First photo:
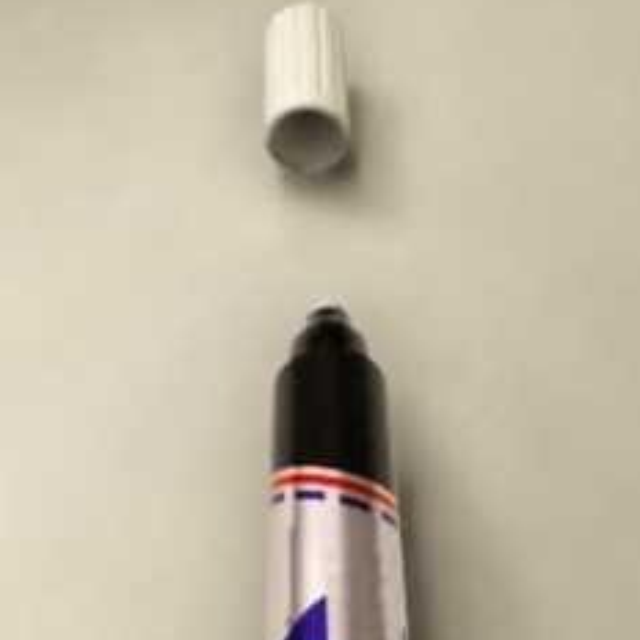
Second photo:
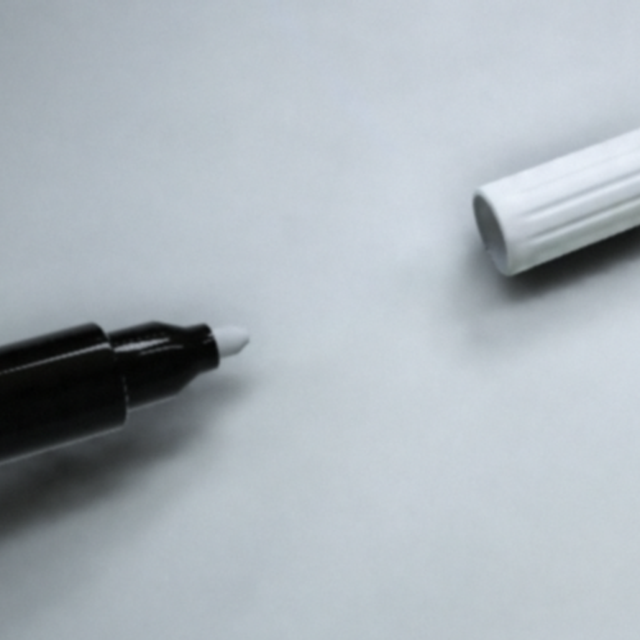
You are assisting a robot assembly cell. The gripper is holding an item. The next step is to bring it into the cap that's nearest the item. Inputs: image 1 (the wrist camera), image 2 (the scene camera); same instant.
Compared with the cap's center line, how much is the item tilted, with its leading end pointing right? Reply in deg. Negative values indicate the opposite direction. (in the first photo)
0
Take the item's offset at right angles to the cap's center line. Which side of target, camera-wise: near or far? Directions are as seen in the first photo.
Near.
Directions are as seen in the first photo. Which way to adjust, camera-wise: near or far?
Far.
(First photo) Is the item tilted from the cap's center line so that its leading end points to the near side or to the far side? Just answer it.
Far side
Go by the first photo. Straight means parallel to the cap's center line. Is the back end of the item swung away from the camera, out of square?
No
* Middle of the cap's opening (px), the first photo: (307, 140)
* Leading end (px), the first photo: (327, 303)
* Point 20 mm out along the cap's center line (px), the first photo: (309, 226)
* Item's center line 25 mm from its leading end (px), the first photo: (331, 411)
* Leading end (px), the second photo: (249, 335)
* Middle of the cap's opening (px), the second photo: (491, 232)
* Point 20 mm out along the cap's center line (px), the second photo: (363, 281)
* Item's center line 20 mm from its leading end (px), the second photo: (114, 373)
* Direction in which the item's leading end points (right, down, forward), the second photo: [0.87, -0.27, 0.41]
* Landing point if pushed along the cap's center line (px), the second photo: (498, 239)
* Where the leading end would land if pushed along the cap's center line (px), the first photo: (321, 130)
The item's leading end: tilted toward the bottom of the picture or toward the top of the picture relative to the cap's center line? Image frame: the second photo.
Down
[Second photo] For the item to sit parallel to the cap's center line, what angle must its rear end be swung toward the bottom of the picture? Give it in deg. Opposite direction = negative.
5
